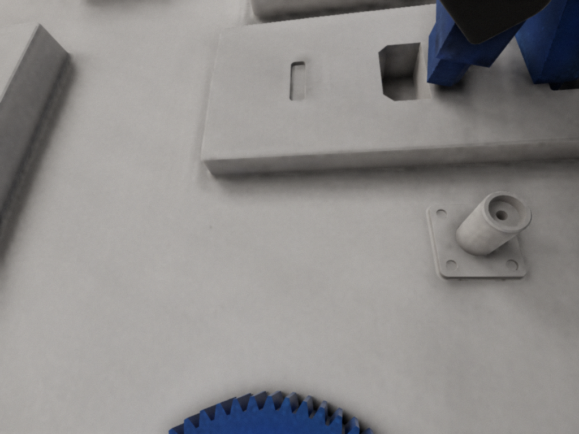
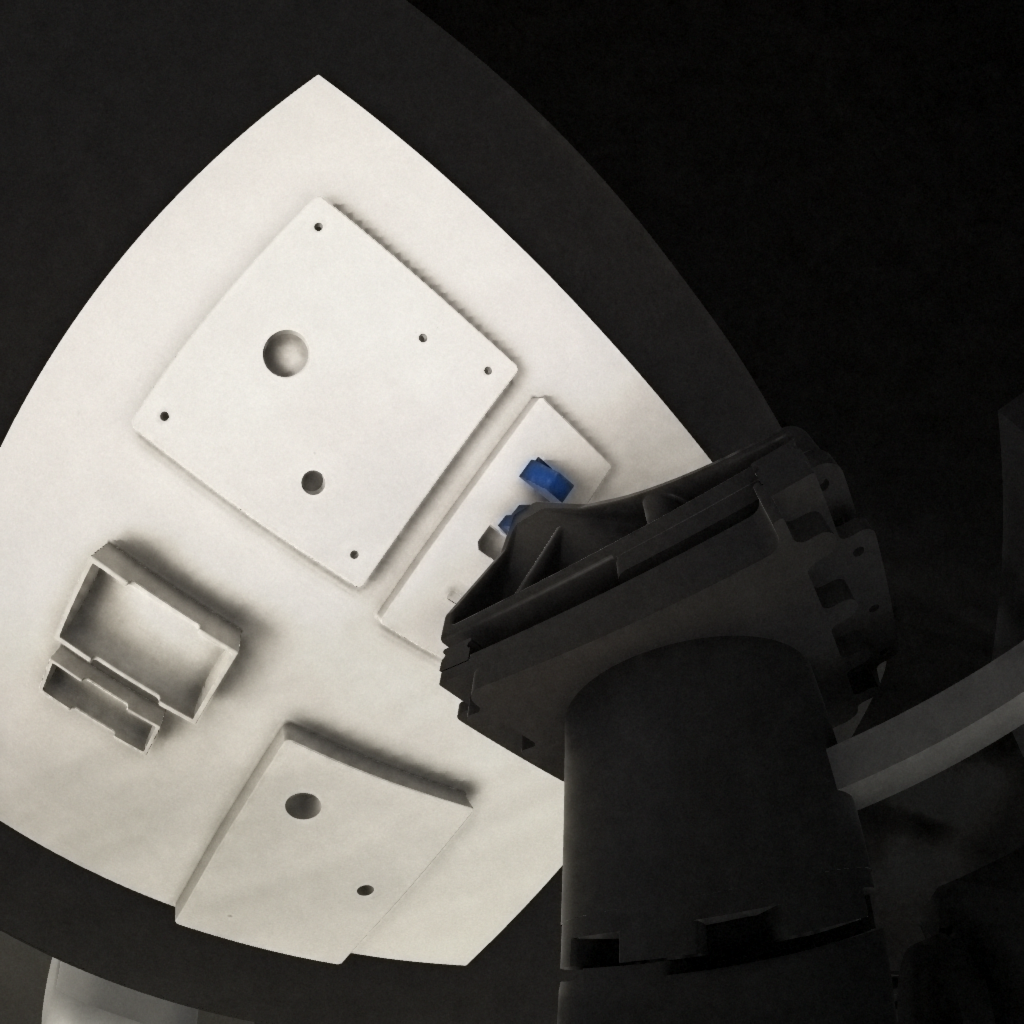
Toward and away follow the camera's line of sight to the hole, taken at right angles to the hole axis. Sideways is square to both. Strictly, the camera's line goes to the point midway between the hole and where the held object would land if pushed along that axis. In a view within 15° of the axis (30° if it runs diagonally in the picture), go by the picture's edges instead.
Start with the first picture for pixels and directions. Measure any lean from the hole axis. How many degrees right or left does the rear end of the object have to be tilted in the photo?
11° left.

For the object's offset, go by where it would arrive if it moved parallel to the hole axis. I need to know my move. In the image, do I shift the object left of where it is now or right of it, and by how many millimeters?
Left of it, 9.0 mm

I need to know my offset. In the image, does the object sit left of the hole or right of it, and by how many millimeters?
Right of it, 9.0 mm

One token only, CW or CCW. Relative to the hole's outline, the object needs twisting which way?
CCW
